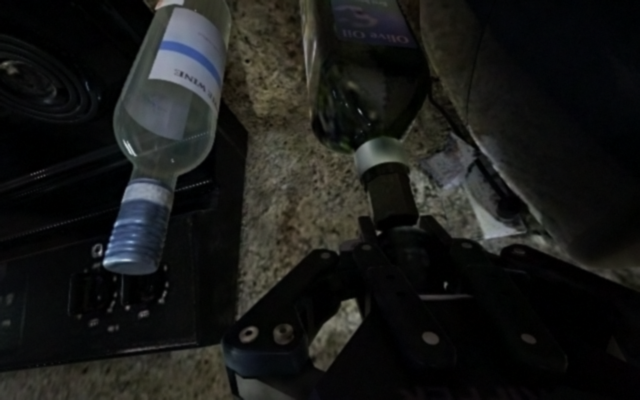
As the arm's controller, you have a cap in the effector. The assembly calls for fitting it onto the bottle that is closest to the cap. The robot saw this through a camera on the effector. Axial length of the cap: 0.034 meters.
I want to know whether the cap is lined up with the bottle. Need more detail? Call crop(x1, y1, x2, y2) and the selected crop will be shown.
crop(340, 190, 460, 310)
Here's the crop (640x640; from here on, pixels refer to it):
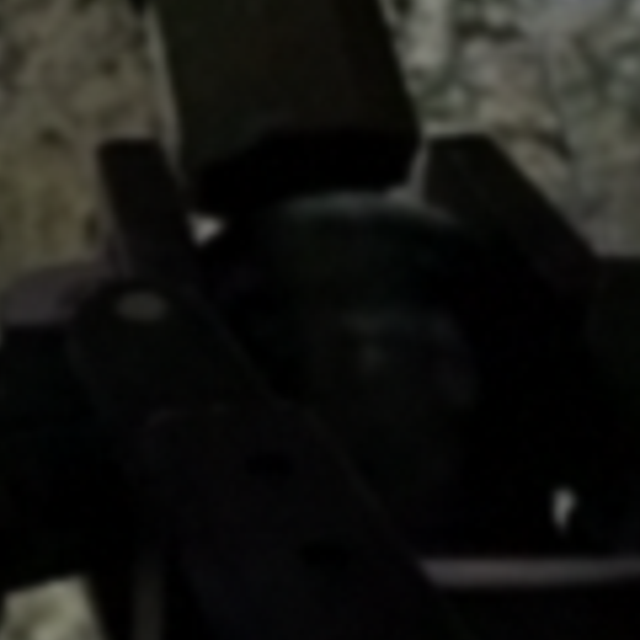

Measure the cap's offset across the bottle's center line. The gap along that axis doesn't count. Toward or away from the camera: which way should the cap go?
Toward the camera

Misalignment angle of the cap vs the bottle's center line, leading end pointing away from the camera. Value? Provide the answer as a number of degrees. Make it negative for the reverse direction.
13
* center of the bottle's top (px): (300, 178)
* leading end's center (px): (324, 284)
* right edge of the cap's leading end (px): (482, 257)
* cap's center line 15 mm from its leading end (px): (353, 417)
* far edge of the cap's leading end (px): (342, 360)
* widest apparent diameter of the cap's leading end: 312 px
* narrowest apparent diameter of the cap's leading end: 166 px
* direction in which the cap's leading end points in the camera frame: [0.01, -0.74, 0.68]
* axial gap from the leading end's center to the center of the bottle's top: 11.0 mm
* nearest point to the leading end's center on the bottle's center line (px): (324, 275)
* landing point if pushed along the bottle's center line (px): (300, 188)
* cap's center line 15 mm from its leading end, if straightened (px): (359, 429)
